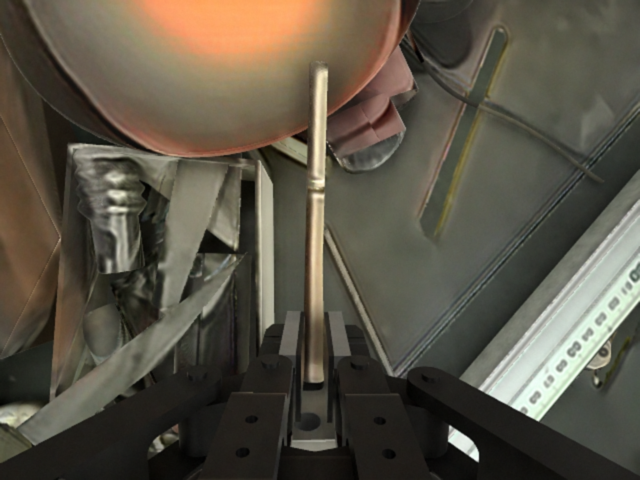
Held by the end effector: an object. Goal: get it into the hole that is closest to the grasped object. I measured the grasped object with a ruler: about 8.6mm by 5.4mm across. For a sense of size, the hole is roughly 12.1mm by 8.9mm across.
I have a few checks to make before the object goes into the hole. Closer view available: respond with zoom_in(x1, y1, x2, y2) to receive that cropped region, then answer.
zoom_in(260, 310, 360, 410)
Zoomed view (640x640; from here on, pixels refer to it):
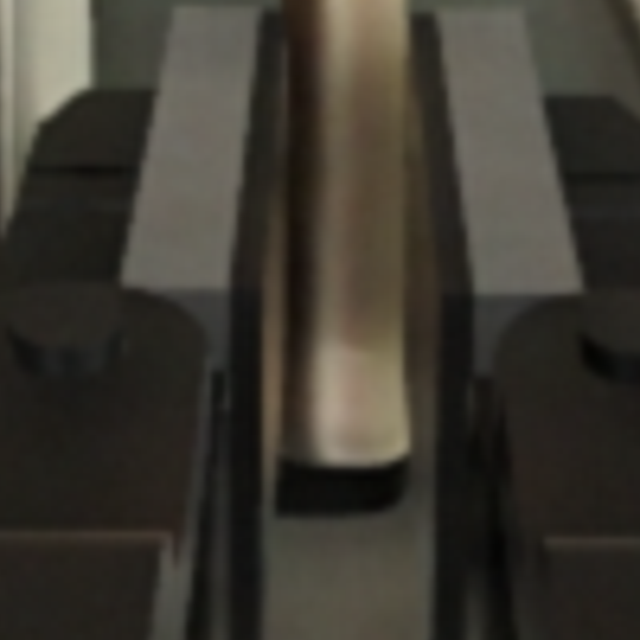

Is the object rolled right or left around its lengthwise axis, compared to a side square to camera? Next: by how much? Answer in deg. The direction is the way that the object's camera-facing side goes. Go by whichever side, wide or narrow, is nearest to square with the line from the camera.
1.3 degrees right

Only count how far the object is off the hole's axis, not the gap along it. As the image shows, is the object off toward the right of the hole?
Yes

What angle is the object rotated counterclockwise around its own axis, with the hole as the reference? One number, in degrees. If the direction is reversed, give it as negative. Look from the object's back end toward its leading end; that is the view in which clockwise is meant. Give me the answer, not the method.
0.8

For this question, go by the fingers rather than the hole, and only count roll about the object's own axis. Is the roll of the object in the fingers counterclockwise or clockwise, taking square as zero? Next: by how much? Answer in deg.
0.9 degrees counterclockwise

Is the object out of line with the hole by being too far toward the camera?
Yes

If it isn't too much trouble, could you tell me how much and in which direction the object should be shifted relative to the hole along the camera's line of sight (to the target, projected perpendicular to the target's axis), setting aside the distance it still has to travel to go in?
2.0 mm away from the camera

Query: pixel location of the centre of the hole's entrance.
[311, 470]

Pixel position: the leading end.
[342, 445]

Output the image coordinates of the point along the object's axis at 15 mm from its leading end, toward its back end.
[345, 222]

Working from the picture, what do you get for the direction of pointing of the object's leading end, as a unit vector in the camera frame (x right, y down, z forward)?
[-0.02, 0.97, 0.24]

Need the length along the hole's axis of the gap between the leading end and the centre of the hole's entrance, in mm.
3.2

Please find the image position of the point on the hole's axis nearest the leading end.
[310, 426]

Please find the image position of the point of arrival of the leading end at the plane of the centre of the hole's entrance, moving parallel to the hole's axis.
[342, 489]
